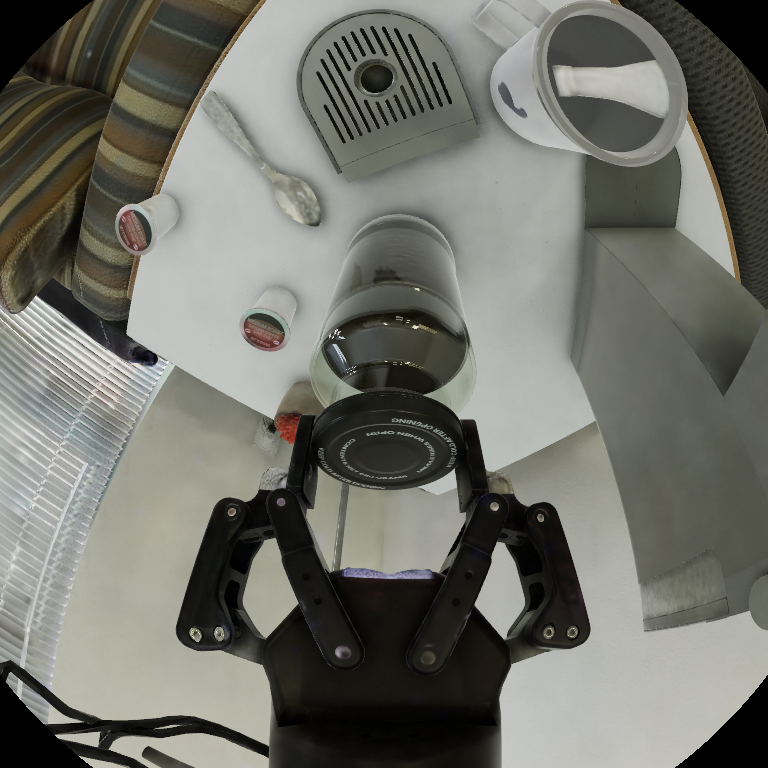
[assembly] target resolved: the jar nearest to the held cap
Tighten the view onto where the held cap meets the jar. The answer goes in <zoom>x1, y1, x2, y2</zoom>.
<zoom>260, 280, 520, 540</zoom>
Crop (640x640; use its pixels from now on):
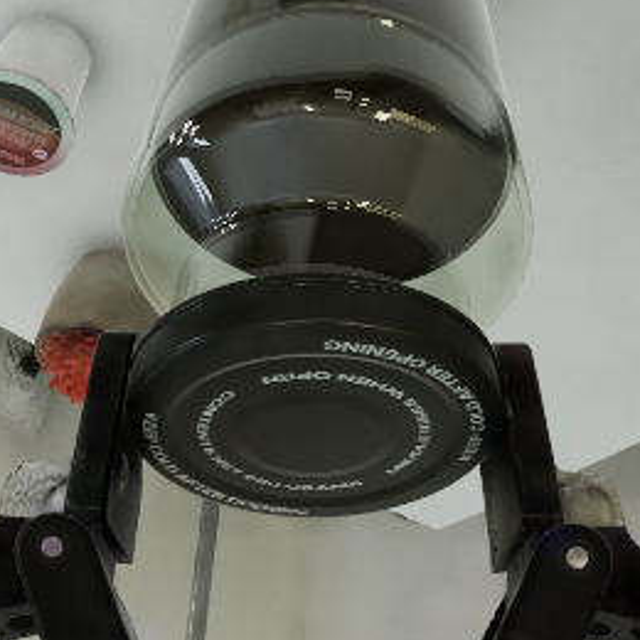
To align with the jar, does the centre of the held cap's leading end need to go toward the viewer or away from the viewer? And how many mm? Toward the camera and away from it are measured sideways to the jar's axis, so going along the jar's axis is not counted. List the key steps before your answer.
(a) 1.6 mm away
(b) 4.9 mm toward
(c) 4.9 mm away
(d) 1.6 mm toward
Leading end at (313, 394), jar at (317, 369)
Gap along the axis ≈ 9.1 mm
Pushed straight on, it lands at (316, 354)
Its miss has a component of 15.0 px toward the viewer
Scale that way ≈ 3.07 px/mm
Offset = 15.0 / 3.07 = 4.9 mm
Answer: c
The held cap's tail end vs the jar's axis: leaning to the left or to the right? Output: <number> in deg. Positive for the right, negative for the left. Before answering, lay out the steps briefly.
Leading end at (313, 394)
10 mm back along its center line: (313, 442)
If it were straight, that would be at (310, 441)
The difference has a component of 3.3 px to the right
At about 5.75 px/mm, that's 3.3 / 5.75 = 0.6 mm
Its tail end leans asin(0.6 / 10) = 3° that way, so its leading end points to the left
Answer: +3
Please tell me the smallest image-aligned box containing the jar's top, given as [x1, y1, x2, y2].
[161, 262, 474, 447]
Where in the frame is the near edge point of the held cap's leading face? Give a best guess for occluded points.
(322, 270)
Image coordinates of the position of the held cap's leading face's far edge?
(308, 479)
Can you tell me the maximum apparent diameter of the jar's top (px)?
313 px
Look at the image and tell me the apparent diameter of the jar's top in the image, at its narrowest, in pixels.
184 px
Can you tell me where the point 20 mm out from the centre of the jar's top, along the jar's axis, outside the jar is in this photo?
(311, 459)
